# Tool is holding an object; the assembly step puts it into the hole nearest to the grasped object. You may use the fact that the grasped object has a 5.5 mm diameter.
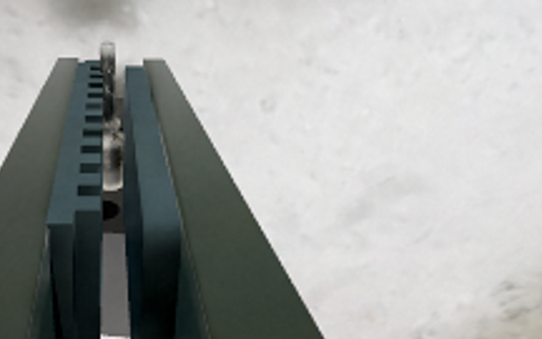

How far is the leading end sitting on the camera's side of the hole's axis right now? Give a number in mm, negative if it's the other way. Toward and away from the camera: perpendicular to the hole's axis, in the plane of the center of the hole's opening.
+7.0
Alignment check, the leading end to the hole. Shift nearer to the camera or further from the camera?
Further
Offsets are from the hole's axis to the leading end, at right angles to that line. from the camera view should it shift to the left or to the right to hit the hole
to the left
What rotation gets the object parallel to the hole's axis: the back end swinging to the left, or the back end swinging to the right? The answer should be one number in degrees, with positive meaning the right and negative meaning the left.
-1
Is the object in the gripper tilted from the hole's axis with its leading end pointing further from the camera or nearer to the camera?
Further
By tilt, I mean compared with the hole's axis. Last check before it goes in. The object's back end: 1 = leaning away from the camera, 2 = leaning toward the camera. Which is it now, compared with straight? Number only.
2
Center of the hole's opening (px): (103, 210)
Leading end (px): (110, 182)
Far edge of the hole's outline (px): (102, 200)
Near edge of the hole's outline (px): (103, 220)
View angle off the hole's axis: 54°
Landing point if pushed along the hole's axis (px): (113, 232)
